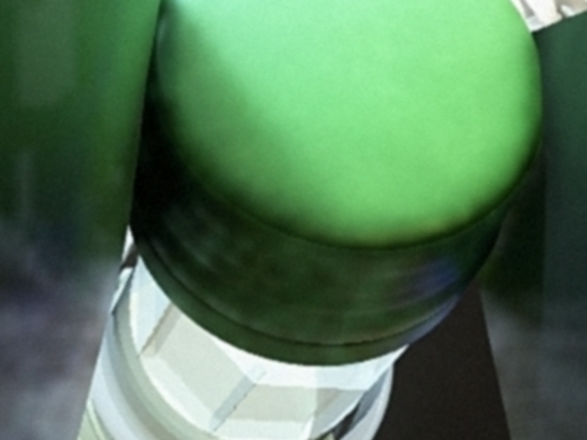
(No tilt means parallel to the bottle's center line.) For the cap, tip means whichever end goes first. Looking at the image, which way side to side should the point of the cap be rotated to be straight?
Left
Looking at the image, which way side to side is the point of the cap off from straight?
Right
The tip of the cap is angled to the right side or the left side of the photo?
It is angled to the right side.
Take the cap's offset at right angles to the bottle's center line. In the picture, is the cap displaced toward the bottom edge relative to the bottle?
No
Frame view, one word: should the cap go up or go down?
down
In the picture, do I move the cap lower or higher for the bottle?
Move it lower in the picture.
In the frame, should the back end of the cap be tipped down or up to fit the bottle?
down
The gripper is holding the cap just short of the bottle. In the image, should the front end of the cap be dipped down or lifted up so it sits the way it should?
up
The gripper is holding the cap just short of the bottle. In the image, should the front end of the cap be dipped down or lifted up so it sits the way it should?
up
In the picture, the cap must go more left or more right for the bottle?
More right
